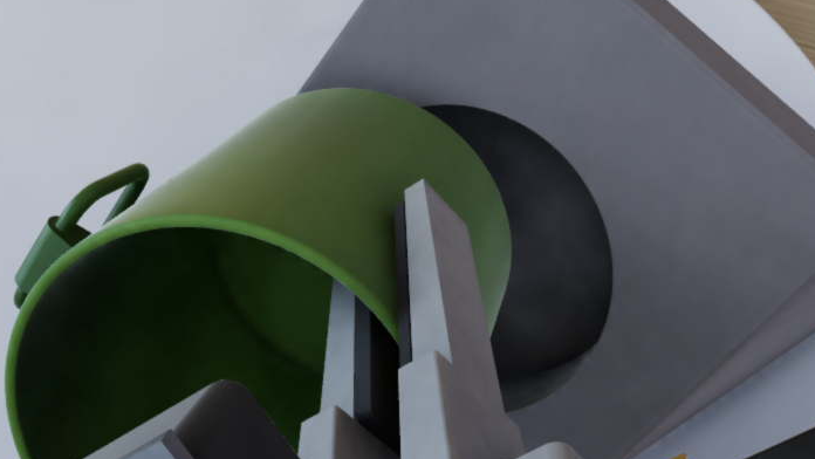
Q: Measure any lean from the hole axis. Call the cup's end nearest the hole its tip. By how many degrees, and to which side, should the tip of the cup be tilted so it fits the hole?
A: 11° to the right
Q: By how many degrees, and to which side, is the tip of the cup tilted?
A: 11° to the left
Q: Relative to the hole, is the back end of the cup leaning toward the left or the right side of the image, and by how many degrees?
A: Toward the right side, 11 degrees
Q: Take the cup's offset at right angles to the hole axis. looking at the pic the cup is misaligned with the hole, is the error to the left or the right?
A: to the left
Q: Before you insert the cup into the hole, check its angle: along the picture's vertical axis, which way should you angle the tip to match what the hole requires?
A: Down
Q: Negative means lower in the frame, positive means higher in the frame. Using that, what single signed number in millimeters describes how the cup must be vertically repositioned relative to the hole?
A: -6 mm
